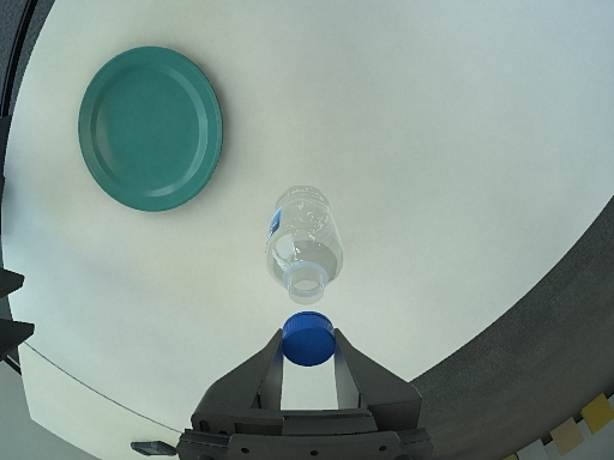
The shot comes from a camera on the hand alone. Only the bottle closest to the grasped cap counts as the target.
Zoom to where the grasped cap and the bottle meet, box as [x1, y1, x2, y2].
[240, 250, 360, 370]
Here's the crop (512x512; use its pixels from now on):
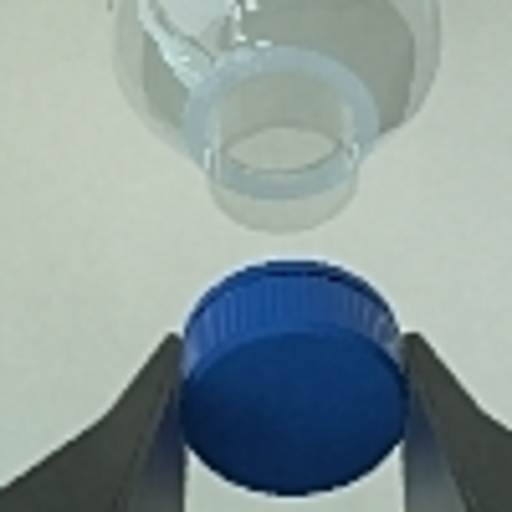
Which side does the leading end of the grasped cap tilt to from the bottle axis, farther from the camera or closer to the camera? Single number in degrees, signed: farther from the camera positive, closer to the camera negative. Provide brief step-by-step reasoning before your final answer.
If it were straight, the grasped cap would be seen about 49° from end-on
It's seen about 36° from end-on
Its tail end leans 49 - 36 = 13° closer to the camera, so its leading end points farther from the camera
Answer: +13
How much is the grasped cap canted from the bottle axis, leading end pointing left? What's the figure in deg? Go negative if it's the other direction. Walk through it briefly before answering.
Leading end at (290, 349)
10 mm back along its center line: (293, 394)
If it were straight, that would be at (293, 405)
The difference has a component of 0.8 px right
At about 7.66 px/mm, that's 0.8 / 7.66 = 0.1 mm
Its tail end leans asin(0.1 / 10) = 1° that way, so its leading end points left
Answer: +1
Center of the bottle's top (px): (283, 178)
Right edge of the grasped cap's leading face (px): (400, 342)
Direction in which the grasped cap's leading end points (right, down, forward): [-0.03, -0.28, 0.96]
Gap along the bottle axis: 32.7 mm
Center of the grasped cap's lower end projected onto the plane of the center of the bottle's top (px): (283, 194)
